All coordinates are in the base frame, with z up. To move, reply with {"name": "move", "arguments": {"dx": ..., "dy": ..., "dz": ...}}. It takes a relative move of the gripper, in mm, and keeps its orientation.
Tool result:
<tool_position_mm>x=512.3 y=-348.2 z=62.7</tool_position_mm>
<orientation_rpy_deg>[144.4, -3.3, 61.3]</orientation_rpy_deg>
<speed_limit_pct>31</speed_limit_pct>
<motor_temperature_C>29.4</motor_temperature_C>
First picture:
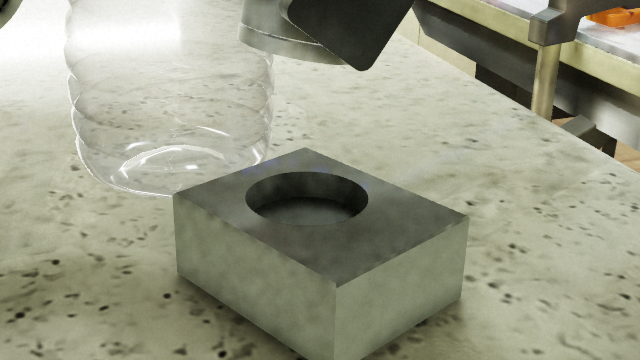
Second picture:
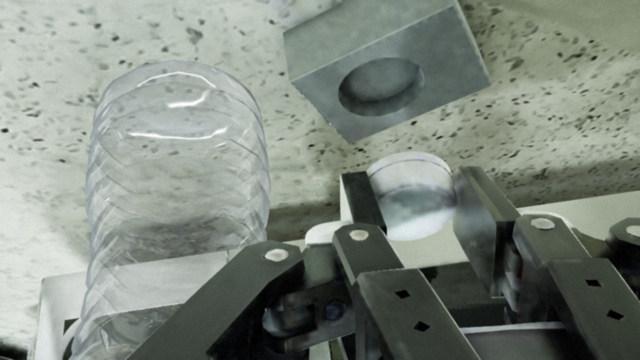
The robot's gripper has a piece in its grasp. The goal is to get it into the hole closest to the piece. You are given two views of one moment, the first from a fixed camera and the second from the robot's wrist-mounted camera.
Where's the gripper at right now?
x=512.3 y=-348.2 z=62.7
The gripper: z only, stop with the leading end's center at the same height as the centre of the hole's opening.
{"name": "move", "arguments": {"dx": 0.0, "dy": 0.0, "dz": -35.8}}
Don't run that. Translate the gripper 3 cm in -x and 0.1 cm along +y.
{"name": "move", "arguments": {"dx": -30.0, "dy": 1.0, "dz": 0.0}}
